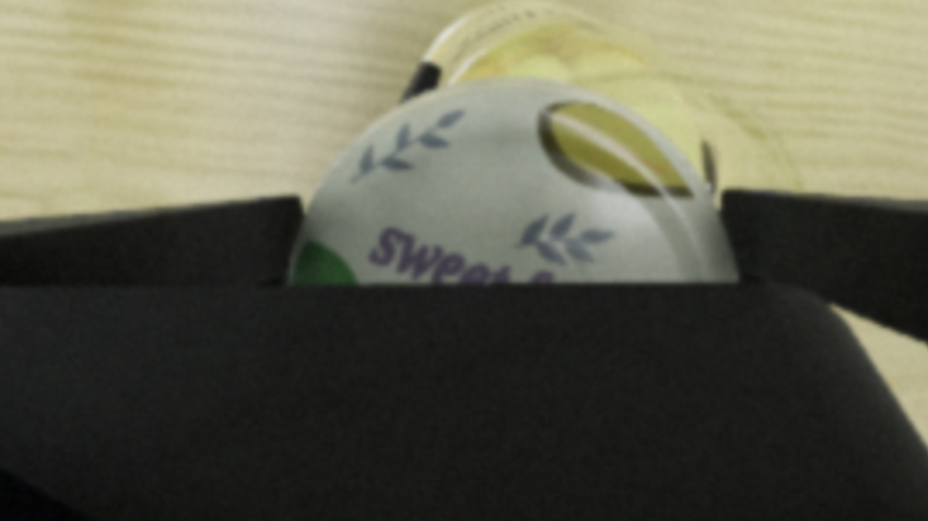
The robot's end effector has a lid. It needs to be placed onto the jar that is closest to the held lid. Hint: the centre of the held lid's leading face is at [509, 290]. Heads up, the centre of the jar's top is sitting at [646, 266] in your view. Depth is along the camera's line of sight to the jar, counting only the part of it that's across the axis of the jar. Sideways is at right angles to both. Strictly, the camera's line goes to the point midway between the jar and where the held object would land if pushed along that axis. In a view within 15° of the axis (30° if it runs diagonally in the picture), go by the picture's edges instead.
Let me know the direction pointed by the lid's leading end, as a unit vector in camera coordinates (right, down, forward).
[0.09, -0.28, 0.96]
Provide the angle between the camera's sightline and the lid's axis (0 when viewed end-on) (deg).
22°
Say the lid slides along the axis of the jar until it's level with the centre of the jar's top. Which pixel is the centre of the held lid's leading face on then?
[500, 267]
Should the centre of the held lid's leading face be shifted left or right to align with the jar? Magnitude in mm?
Right, 18.6 mm
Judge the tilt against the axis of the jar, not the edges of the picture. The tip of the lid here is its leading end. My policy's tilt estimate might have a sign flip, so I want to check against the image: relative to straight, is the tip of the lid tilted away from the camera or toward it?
The tip is tilted away from the camera.
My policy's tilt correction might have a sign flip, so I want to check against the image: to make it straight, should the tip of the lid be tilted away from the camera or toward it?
The tip should be tilted toward the camera.
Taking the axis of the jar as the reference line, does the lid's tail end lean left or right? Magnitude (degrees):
Left, 8°
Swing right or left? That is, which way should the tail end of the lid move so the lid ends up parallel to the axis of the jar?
Right
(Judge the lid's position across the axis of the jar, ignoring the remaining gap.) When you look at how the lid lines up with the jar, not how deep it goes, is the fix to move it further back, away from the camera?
Yes
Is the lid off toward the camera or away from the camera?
toward the camera
